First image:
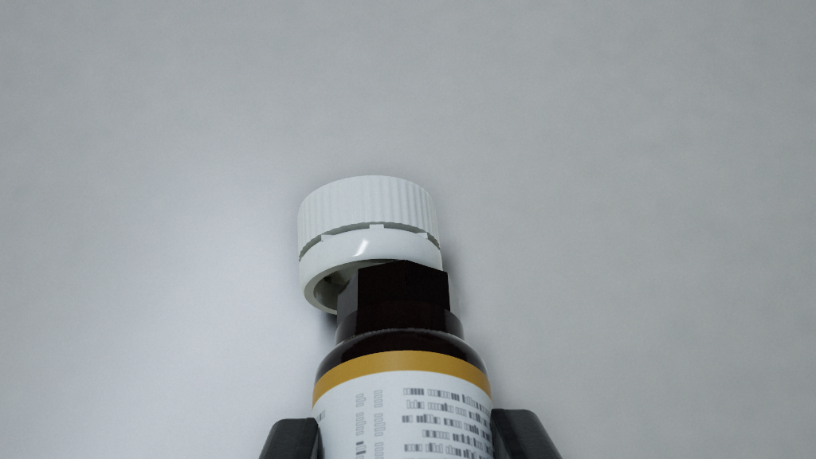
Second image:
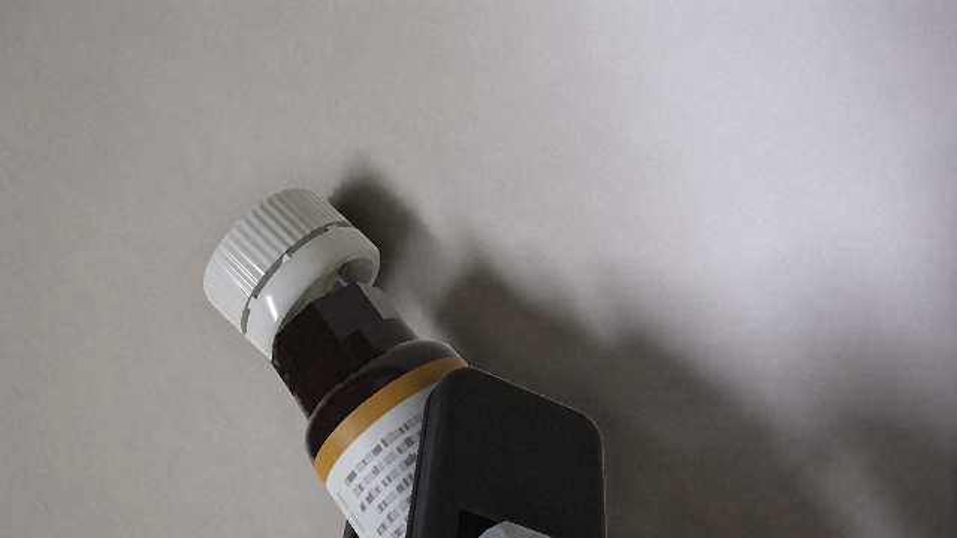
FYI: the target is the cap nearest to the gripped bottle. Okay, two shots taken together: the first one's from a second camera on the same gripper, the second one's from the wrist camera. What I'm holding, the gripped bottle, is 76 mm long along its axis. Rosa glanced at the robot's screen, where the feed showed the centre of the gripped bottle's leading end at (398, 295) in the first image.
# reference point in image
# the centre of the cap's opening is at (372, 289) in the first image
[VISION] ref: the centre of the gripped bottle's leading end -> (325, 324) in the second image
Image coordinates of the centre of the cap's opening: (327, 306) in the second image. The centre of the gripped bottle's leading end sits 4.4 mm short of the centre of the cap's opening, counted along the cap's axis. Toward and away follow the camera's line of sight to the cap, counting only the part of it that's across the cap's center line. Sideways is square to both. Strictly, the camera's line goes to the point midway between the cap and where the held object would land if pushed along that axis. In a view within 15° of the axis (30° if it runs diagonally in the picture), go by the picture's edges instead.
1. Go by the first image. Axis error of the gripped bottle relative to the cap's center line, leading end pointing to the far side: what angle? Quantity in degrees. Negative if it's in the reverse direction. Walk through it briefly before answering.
If it were straight, the gripped bottle would be seen about 66° from end-on
It's seen about 55° from end-on
Its tail end leans 66 - 55 = 11° to the near side, so its leading end points to the far side
Answer: 11
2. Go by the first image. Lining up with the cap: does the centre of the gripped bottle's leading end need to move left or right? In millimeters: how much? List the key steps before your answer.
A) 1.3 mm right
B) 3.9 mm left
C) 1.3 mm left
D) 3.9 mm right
Leading end at (398, 295), cap at (372, 289)
Gap along the axis ≈ 4.4 mm
Pushed straight in, it lands at (396, 269)
Its miss has a component of 25.2 px right
Scale that way ≈ 6.5 px/mm
Offset = 25.2 / 6.5 = 3.9 mm
Answer: B
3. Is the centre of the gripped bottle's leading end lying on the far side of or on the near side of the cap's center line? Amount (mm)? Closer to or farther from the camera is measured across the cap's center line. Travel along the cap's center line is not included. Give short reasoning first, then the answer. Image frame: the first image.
The first image: leading end at (398, 295), cap at (372, 289)
The second image: leading end at (325, 324), cap at (327, 306)
Let g be the gap along the axis, d the offset away from the first image's camera, and s the offset to the right in the first image
s ≈ 3.9 mm
In the first image it looks 1.2 mm out along the axis: 0.91 g + 0.42 d - 0.01 s = 1.2
In the second image it looks 2.1 mm across the axis (down is positive): -0.72 d - 0.69 s = 2.1
Solving: g = 4.4 mm, d = -6.7 mm
Answer: 6.7 mm to the near side
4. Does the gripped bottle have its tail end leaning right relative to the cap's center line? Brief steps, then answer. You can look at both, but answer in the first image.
Leading end at (398, 295)
20 mm back along its center line: (402, 420)
If it were straight, that would be at (411, 429)
The difference has a component of 7.8 px left
At about 7.44 px/mm, that's 7.8 / 7.44 = 1.0 mm
Its tail end leans asin(1.0 / 20) = 3° that way, so its leading end points right
Answer: No
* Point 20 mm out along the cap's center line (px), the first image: (382, 414)
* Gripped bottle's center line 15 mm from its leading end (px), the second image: (386, 408)
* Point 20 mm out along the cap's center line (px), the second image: (424, 397)
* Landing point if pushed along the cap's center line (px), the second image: (303, 304)
